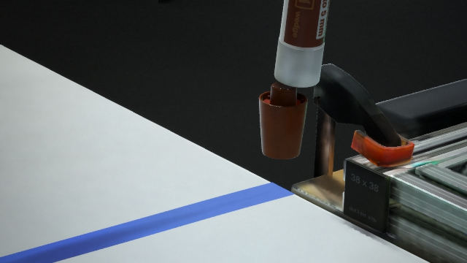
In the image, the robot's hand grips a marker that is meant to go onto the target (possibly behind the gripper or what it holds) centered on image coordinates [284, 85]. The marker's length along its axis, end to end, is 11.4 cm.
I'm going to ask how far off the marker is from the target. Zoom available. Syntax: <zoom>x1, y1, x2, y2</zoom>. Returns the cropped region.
<zoom>240, 0, 370, 130</zoom>
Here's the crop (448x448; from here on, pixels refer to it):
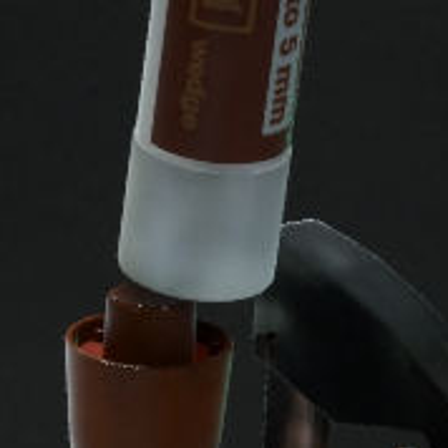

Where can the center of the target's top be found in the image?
(151, 293)

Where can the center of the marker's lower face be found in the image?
(195, 268)

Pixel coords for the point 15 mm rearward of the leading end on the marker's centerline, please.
(211, 147)

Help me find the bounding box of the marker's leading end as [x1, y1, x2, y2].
[117, 234, 273, 303]

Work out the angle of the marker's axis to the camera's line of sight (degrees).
65

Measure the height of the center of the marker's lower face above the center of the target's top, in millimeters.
1.1

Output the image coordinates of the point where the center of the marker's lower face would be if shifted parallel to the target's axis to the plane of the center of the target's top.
(195, 277)

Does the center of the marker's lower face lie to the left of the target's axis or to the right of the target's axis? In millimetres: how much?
4.8 mm right

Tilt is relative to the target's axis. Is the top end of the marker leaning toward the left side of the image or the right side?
Right side

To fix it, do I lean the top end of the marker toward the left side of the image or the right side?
Left side

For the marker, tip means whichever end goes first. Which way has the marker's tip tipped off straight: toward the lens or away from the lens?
Away from the lens, by 6°.

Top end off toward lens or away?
toward

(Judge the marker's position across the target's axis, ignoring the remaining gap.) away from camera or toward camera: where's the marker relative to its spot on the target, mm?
away from camera, 6.1 mm

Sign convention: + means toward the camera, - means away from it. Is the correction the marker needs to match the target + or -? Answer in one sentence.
The correction is +.

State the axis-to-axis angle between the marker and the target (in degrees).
7
